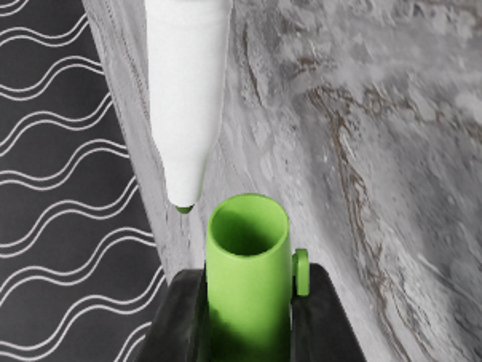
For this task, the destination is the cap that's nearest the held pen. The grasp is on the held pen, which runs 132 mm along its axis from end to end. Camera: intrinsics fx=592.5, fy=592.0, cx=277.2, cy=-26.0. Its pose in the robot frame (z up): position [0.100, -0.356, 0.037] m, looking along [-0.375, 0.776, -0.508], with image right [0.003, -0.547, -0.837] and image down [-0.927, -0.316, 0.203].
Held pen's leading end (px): (184,211)
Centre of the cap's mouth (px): (248,224)
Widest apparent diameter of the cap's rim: 73 px
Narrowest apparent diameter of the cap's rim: 59 px
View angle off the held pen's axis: 43 deg
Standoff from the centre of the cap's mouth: 5 mm
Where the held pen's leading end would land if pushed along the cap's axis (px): (187,241)
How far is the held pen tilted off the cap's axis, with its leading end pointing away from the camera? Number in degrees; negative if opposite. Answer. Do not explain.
0
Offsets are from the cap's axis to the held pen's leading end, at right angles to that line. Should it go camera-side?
No.
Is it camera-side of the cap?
Yes.
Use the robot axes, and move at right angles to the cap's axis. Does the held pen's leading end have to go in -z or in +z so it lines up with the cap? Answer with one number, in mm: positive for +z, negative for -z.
-8
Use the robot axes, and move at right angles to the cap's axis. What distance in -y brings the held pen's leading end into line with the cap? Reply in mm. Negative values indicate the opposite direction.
2
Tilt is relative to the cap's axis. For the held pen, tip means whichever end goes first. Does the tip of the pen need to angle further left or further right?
Further right
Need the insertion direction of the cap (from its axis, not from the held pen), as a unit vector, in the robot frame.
[-1.00, 0.06, -0.04]
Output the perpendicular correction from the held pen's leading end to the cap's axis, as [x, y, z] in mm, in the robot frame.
[0.2, -1.9, -8.0]
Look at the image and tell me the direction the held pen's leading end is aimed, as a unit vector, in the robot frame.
[-1.00, 0.09, 0.04]
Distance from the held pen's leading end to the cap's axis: 8 mm
